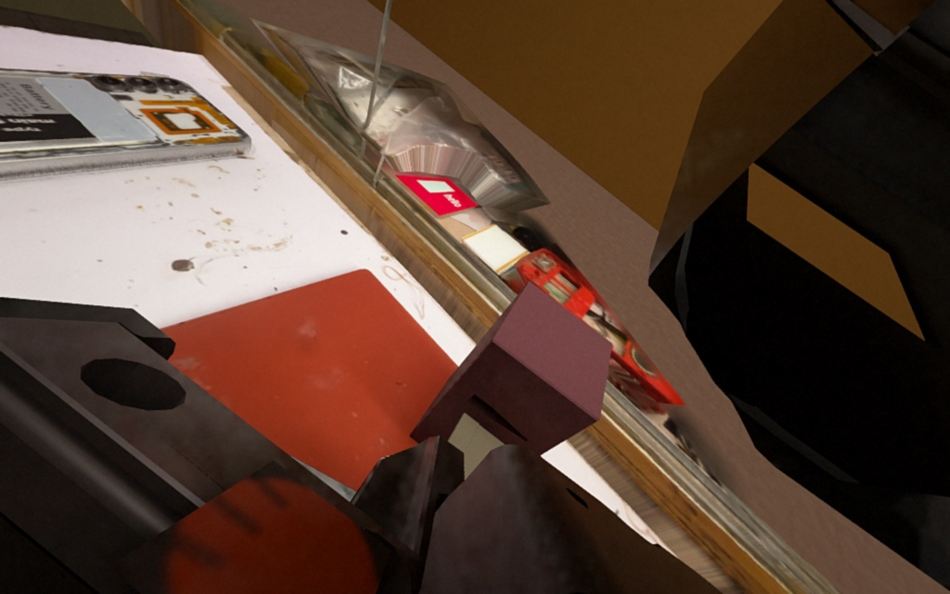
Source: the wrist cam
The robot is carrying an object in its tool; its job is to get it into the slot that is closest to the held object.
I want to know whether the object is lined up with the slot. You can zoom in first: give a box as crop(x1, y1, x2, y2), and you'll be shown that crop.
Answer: crop(410, 350, 540, 480)
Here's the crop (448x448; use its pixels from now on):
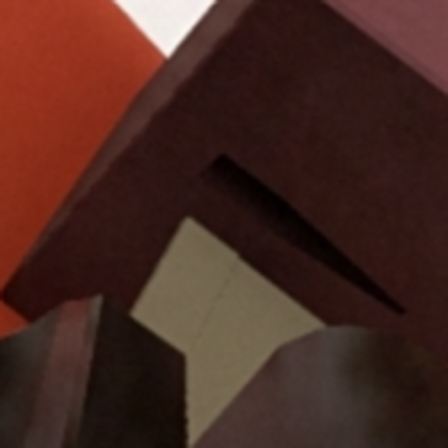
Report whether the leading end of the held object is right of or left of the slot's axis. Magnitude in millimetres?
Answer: 2.1 mm left
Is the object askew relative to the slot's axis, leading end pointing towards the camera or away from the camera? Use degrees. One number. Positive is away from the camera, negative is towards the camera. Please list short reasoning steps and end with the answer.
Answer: If it were straight, the object would be seen about 56° from end-on
It's seen about 55° from end-on
Its tail end leans 56 - 55 = 1° towards the camera, so its leading end points away from the camera
Answer: +1
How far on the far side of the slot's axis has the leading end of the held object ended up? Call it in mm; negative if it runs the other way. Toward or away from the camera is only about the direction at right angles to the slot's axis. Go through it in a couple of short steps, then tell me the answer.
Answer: Leading end at [263, 278], slot at [306, 238]
Gap along the axis ≈ 1.5 mm
Pushed straight in, it lands at [269, 266]
Its miss has a component of 42.4 px away from the camera
Scale that way ≈ 6.2 px/mm
Offset = 42.4 / 6.2 = 6.8 mm
Answer: +6.8
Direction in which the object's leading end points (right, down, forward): [0.40, -0.48, 0.79]
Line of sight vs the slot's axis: 53 deg
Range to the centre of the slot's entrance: 12.3 cm
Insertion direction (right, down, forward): [0.40, -0.49, 0.78]
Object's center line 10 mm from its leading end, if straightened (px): [222, 363]
